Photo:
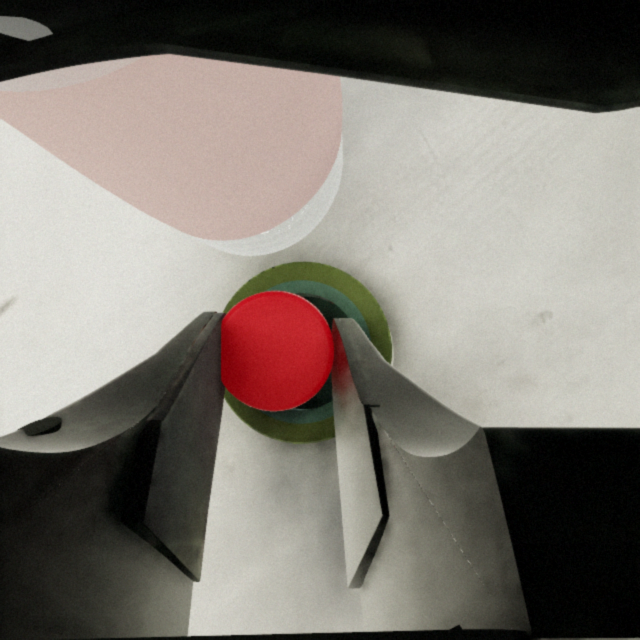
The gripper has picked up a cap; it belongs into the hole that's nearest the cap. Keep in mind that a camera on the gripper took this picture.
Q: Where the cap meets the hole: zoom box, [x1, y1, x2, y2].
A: [140, 230, 390, 480]
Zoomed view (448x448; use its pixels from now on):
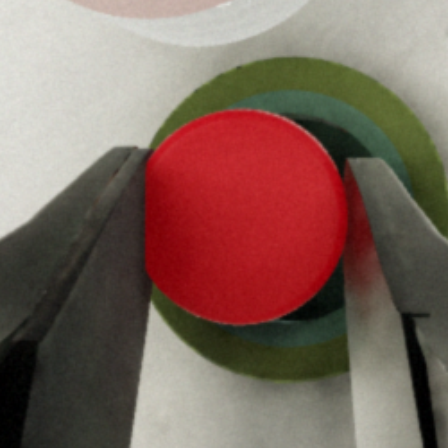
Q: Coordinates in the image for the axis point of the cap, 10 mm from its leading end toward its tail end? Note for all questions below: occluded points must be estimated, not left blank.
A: (240, 217)
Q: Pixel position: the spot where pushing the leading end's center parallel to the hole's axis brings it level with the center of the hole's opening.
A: (260, 216)
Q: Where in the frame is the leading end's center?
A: (243, 211)
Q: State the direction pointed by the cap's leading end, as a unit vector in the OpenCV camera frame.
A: [-0.03, -0.04, 1.00]
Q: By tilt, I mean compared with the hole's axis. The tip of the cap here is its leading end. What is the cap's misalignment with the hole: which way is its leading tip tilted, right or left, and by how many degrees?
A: Left, 10 degrees
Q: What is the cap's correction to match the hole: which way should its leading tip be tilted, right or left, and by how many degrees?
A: Right, 10 degrees
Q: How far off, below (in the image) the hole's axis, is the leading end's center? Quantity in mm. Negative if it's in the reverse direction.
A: -0.1
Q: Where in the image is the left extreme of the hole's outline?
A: (184, 217)
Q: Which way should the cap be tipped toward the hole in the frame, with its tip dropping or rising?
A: dropping
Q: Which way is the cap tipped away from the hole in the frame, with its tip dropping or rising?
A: rising
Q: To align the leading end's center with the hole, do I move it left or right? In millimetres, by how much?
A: 4.4 mm right
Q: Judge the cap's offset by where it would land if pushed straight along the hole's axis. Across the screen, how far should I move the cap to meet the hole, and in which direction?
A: 4.4 mm to the right
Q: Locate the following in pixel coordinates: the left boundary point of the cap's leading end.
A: (140, 214)
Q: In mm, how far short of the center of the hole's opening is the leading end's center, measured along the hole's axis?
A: Hard to tell from nearly end-on: probably 10 to 28 mm. A look from the side would help.
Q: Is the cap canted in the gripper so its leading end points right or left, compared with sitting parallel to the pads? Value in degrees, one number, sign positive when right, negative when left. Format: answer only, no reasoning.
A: 0
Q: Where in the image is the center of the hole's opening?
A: (286, 216)
